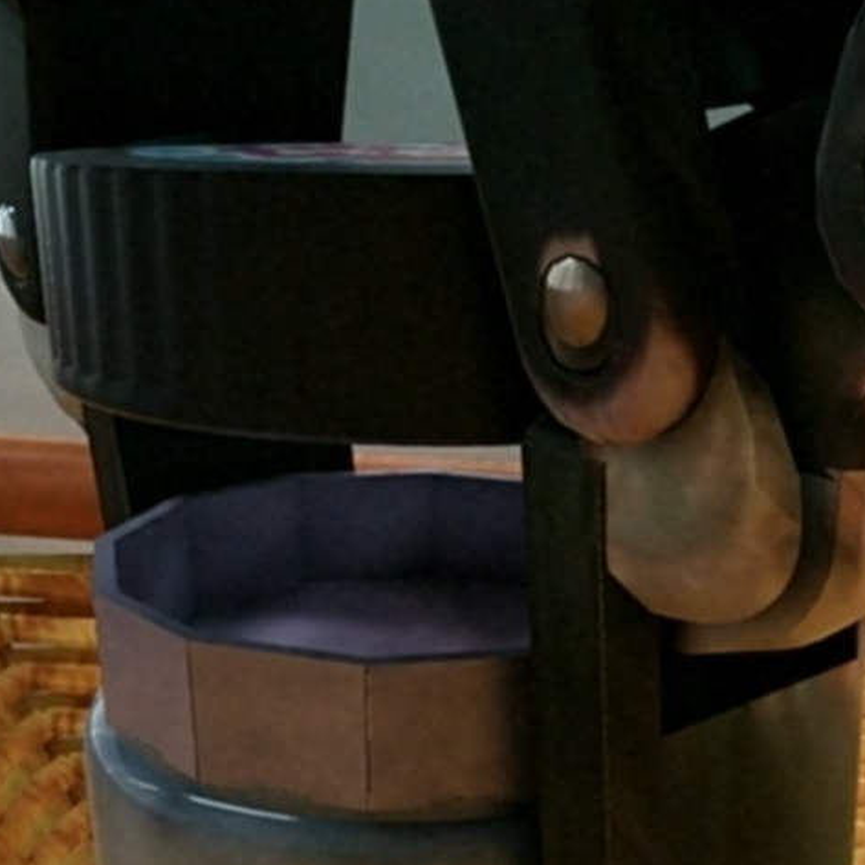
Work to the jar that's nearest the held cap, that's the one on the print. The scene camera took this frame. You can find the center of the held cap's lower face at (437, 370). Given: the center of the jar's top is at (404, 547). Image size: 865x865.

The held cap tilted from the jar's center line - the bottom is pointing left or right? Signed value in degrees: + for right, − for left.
0
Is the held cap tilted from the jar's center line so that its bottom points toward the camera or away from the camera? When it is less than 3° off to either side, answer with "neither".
neither
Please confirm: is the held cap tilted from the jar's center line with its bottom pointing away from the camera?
No
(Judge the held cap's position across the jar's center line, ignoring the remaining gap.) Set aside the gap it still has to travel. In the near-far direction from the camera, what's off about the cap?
It's too far from the camera.
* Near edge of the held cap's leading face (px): (440, 449)
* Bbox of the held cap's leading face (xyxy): [53, 319, 822, 449]
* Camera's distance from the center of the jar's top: 11.1 cm
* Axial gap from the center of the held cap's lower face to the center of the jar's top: 12.2 mm
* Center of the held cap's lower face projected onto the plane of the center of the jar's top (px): (434, 542)
